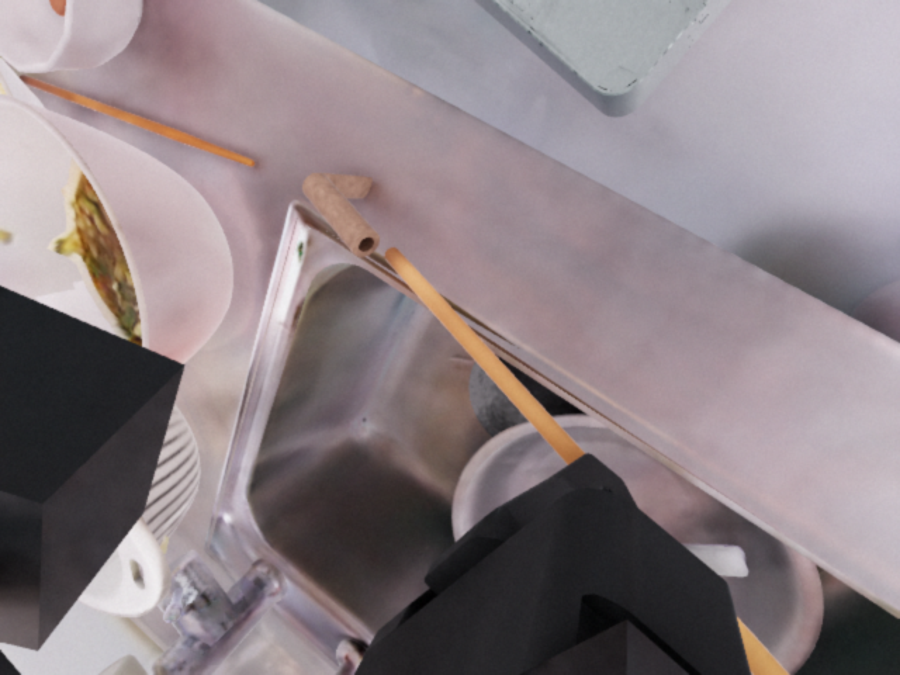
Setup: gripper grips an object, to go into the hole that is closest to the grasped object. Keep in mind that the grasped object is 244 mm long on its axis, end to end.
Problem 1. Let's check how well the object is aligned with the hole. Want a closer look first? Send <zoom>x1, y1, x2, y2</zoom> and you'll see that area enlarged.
<zoom>320, 180, 470, 330</zoom>
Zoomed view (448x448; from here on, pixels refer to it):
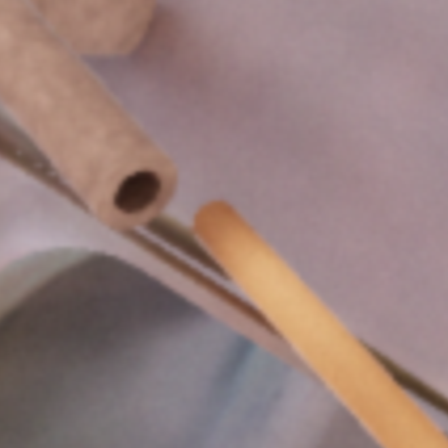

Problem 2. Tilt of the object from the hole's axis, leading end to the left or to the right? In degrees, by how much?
left, 0.5°

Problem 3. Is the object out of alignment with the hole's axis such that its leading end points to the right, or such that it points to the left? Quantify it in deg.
left, 0.5°

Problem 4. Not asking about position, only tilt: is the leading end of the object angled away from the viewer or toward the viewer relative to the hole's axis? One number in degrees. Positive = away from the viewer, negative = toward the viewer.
-0.4
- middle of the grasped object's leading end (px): (207, 215)
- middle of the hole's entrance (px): (137, 192)
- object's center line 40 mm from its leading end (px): (375, 398)
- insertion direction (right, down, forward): [-0.60, -0.70, 0.39]
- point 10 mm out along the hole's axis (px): (174, 233)
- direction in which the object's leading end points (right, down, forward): [-0.61, -0.69, 0.38]
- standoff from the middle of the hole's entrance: 10.2 mm
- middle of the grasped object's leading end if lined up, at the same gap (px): (174, 234)
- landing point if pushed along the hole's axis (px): (170, 173)
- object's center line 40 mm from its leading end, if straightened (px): (372, 399)
